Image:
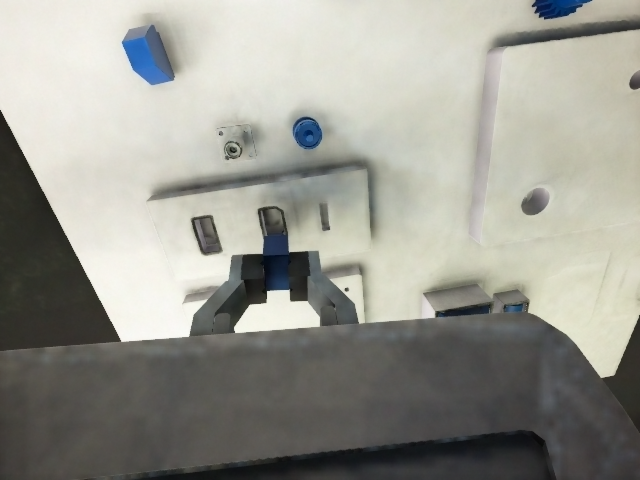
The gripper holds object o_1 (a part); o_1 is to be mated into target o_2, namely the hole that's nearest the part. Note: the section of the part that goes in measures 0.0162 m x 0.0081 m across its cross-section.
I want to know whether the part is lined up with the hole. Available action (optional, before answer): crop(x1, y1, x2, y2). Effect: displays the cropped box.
crop(230, 200, 330, 300)
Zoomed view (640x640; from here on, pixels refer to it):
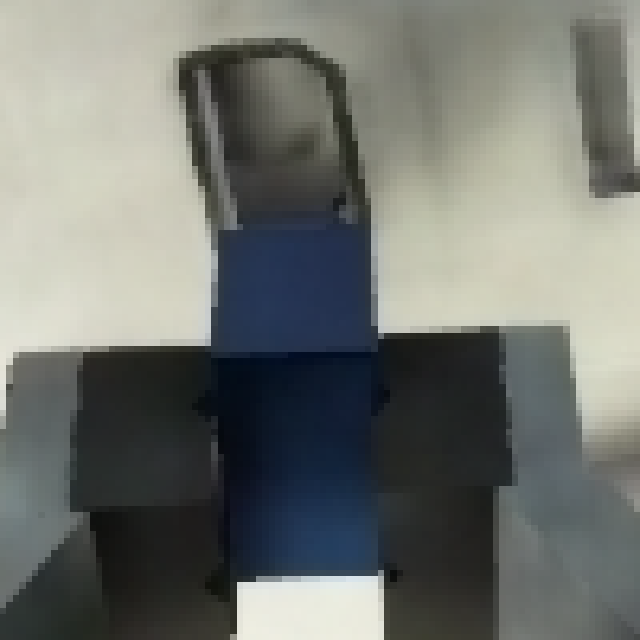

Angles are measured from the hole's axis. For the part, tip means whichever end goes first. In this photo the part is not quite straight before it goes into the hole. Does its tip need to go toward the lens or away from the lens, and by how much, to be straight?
Away from the lens, 7°

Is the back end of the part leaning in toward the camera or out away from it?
away

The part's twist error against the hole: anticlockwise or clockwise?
The twist error is clockwise.

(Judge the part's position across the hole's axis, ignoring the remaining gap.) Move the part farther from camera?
No

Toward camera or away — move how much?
5.2 mm toward the camera.

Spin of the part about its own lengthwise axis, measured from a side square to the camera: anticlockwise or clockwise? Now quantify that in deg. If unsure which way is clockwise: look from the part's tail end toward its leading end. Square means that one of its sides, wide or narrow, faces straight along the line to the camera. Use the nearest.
anticlockwise, 3°

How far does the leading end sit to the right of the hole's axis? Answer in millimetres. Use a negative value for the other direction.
2.0

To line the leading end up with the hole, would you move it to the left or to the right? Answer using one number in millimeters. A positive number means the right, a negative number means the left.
-2.0

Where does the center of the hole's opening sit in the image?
(278, 166)

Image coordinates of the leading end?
(302, 295)

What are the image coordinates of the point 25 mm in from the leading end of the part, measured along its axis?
(301, 489)

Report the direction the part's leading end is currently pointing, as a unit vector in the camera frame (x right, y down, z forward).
[-0.11, -0.54, 0.83]

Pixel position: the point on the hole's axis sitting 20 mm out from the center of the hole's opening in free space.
(277, 270)

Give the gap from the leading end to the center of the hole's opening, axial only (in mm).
14.1 mm

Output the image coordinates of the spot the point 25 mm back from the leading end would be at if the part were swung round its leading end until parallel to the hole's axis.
(304, 456)

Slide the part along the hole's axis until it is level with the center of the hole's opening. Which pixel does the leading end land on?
(301, 221)

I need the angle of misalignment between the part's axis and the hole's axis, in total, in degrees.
7°
